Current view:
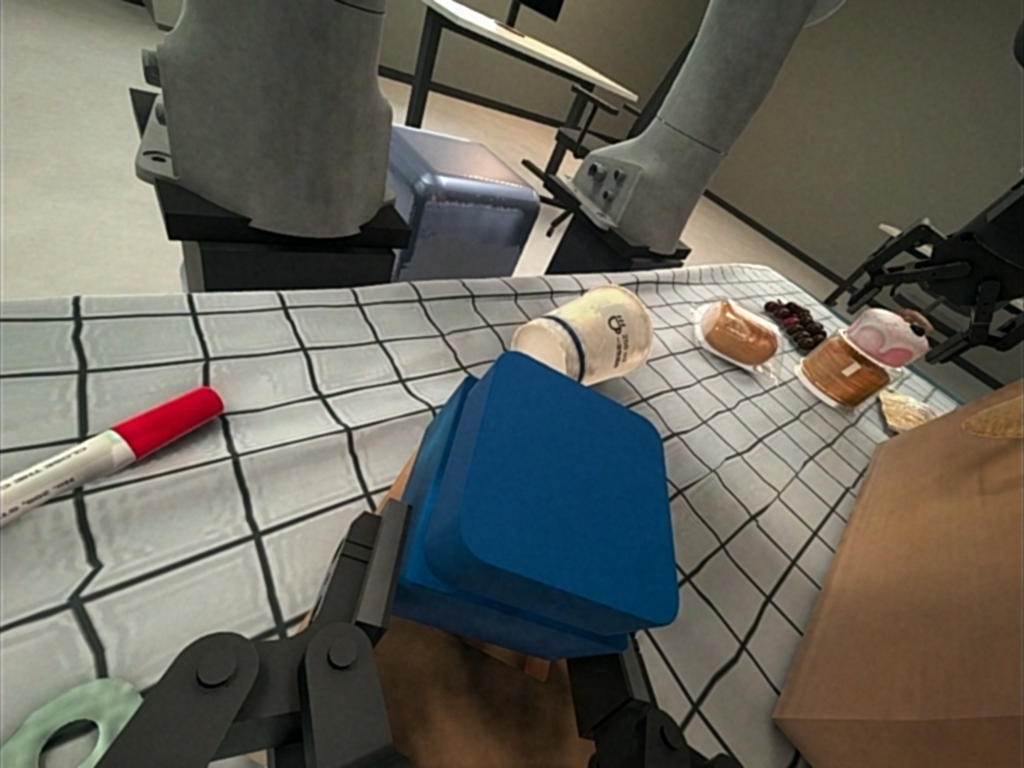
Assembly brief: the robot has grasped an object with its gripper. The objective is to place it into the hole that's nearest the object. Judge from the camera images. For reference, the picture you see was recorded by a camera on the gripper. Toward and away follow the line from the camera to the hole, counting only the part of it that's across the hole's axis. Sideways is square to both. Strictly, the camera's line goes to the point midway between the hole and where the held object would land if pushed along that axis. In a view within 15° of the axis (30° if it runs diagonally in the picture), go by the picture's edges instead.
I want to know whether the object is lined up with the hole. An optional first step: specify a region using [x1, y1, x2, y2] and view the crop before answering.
[190, 308, 650, 768]
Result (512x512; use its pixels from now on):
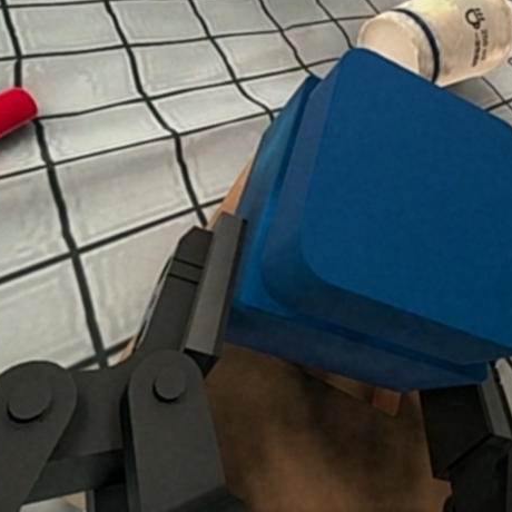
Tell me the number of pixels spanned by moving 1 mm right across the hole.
3.0
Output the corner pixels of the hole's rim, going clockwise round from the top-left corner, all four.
(286, 160), (430, 234), (396, 417), (196, 317)
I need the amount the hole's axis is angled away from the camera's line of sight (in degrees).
31°
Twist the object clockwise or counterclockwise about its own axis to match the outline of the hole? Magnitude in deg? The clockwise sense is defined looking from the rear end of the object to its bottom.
clockwise, 12°
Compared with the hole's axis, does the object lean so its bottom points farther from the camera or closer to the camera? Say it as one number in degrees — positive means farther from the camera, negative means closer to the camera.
+3
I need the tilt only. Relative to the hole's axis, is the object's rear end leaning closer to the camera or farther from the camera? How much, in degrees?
closer, 3°
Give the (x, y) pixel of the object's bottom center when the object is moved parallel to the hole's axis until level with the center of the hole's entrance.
(312, 272)
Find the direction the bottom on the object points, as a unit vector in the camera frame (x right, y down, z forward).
[-0.49, 0.52, 0.70]
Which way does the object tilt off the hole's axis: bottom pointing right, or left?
left
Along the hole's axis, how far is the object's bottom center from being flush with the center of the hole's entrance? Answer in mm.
15.7 mm
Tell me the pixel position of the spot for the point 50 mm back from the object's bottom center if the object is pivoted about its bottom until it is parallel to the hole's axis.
(393, 158)
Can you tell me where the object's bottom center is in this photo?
(327, 251)
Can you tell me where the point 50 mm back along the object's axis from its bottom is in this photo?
(420, 193)
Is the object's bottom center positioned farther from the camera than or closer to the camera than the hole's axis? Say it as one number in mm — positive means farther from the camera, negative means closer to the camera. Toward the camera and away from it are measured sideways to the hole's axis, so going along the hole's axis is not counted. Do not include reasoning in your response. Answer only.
-5.8
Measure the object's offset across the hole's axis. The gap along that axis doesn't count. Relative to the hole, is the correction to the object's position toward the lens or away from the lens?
Away from the lens
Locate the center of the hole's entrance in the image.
(332, 269)
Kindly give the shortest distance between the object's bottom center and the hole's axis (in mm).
7.6 mm
